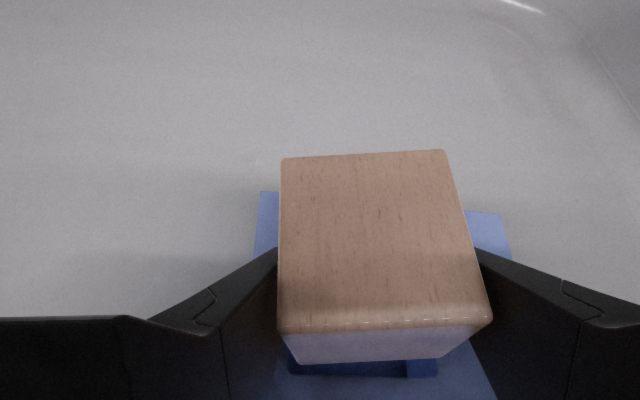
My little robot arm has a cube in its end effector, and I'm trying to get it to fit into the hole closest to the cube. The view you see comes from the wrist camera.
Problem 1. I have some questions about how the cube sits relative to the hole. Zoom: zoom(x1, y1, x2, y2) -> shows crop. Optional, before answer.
zoom(250, 110, 540, 400)
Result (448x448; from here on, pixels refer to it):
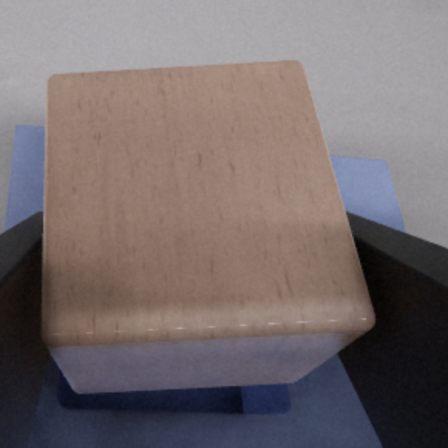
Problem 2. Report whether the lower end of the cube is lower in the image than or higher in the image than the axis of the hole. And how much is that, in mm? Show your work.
Lower end at [173, 276], hole at [172, 288]
Gap along the axis ≈ 6.9 mm
Pushed straight in, it lands at [165, 285]
Its miss has a component of 3.0 px toward the top of the picture
Scale that way ≈ 4.32 px/mm
Offset = 3.0 / 4.32 = 0.7 mm
So: Higher, 0.7 mm
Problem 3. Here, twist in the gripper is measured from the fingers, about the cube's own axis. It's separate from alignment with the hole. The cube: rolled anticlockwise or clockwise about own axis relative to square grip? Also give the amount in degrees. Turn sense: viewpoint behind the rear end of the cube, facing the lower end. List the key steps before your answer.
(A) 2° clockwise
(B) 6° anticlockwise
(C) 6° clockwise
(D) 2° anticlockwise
Across its lower end, its midline runs from [71, 281] to [275, 270]
Square in the fingers, that would run from [71, 278] to [276, 274]
So it's rolled about 2° anticlockwise
So: D
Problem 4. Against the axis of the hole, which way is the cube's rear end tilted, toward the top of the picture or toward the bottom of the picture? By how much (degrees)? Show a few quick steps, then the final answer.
Lower end at [173, 276]
30 mm back along its center line: [182, 220]
If it were straight, that would be at [218, 224]
The difference has a component of 3.1 px toward the top of the picture
At about 5.36 px/mm, that's 3.1 / 5.36 = 0.6 mm
Its rear end leans asin(0.6 / 30) = 1° that way, so its lower end points toward the bottom of the picture
So: Up, 1°
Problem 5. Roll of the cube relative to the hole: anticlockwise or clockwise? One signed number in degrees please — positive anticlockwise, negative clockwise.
3
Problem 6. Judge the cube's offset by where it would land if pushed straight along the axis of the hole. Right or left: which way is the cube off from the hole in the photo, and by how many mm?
Left, 1.5 mm
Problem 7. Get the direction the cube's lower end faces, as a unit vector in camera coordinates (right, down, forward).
[0.04, 0.53, 0.85]
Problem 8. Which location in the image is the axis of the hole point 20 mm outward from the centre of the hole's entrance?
[198, 260]
